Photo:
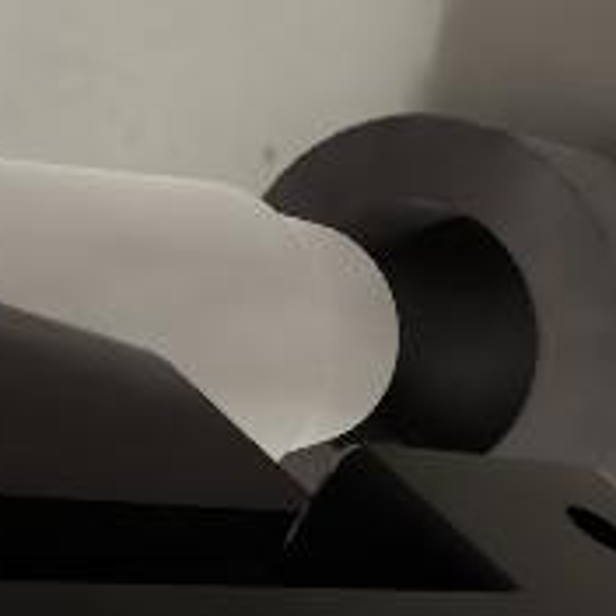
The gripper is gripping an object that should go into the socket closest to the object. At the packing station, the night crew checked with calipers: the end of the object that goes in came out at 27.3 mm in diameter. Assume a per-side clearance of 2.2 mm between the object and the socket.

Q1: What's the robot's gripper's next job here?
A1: Swing the object's back end 3° up in the image, pivoting on its leading end. Shift the object 6 mm closer to the camera. Then push it straight in.
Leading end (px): (305, 331)
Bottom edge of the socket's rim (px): (398, 479)
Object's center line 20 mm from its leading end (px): (211, 333)
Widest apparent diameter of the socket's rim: 280 px
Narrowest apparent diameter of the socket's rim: 249 px
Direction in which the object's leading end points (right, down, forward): [0.60, 0.13, 0.79]
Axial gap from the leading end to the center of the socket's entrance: 14 mm
